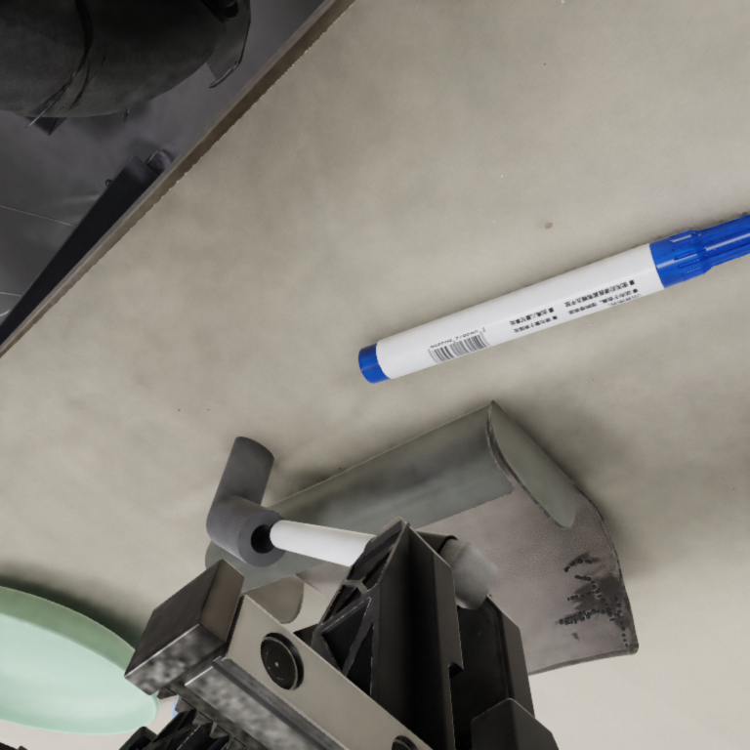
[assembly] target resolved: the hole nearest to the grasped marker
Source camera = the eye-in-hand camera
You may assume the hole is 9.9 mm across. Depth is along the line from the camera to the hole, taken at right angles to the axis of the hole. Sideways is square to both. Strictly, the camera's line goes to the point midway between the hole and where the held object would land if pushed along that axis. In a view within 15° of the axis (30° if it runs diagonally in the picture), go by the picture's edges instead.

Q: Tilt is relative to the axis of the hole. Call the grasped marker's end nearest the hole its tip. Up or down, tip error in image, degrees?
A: Down 5°
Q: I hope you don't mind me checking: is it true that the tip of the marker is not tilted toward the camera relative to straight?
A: Yes
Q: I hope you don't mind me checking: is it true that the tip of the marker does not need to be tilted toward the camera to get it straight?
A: No
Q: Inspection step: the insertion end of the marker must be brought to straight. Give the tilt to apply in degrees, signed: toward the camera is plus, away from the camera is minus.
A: 6°
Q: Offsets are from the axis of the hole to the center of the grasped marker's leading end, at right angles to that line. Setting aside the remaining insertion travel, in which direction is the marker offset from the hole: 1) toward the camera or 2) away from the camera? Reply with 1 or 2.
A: 2
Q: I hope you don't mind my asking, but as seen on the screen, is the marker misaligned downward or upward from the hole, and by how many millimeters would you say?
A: Upward, 4 mm
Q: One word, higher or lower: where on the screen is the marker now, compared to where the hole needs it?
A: higher
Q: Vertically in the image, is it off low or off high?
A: High
